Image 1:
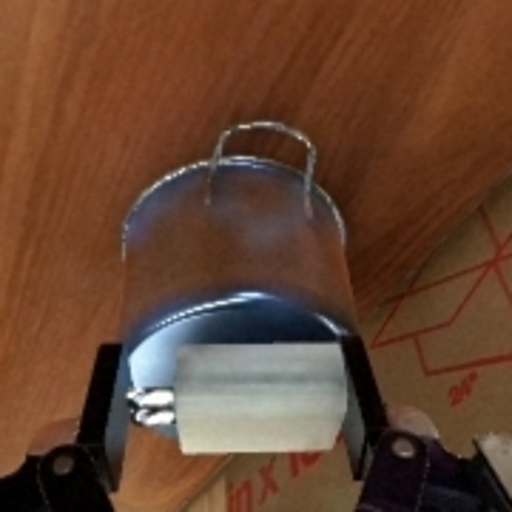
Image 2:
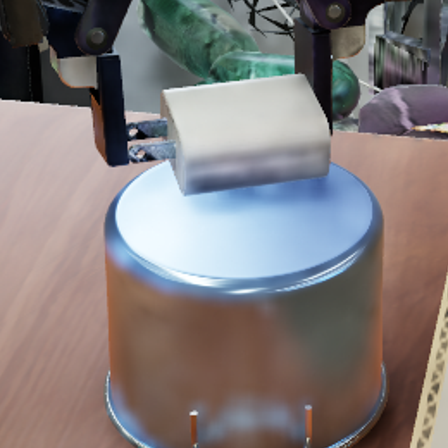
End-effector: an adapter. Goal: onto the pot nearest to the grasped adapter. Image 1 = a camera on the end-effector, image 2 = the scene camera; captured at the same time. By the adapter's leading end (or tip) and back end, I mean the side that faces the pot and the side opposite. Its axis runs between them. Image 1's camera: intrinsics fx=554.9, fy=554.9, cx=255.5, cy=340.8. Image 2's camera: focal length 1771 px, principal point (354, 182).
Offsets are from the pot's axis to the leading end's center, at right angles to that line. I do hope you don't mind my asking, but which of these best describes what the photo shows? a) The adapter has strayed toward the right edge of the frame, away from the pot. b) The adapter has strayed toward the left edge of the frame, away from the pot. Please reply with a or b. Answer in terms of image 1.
a
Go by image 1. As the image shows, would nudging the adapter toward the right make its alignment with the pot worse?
Yes
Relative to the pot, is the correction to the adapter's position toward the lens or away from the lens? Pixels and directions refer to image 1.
Away from the lens
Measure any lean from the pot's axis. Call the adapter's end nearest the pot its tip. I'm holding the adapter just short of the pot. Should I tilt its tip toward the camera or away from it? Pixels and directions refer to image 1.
Away from the camera.
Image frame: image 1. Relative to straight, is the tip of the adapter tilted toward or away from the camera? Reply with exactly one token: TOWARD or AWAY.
TOWARD
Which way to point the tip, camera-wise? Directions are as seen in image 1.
Away from the camera.
